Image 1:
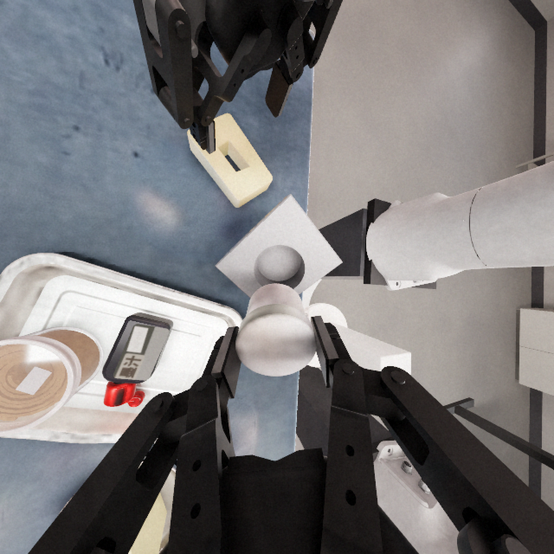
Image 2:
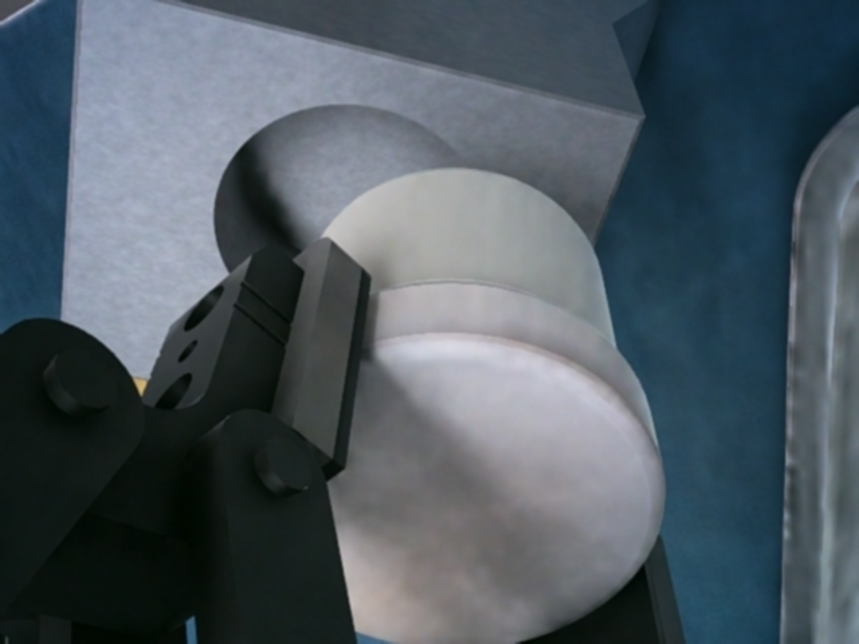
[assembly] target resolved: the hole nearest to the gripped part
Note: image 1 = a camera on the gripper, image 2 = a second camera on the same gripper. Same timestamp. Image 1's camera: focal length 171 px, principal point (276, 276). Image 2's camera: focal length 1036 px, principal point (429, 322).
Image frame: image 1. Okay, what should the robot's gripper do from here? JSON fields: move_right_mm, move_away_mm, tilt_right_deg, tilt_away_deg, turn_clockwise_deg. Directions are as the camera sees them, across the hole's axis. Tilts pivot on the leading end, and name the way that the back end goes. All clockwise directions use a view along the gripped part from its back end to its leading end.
{"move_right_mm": 5.2, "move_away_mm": -20.9, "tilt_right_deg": 0, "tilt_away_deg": 0, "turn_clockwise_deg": 0}
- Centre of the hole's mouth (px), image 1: (279, 270)
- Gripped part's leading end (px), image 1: (275, 306)
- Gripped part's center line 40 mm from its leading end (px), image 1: (276, 338)
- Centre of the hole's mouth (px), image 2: (351, 233)
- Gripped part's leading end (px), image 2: (453, 294)
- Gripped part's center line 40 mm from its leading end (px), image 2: (450, 464)
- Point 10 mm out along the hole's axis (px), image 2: (346, 260)
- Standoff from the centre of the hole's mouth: 0.0340 m
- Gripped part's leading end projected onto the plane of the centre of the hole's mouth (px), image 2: (454, 195)
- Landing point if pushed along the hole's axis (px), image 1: (275, 288)

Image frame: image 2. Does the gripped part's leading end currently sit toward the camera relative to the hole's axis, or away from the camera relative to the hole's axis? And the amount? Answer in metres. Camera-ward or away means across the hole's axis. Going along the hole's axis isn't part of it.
Toward, 0.0103 m
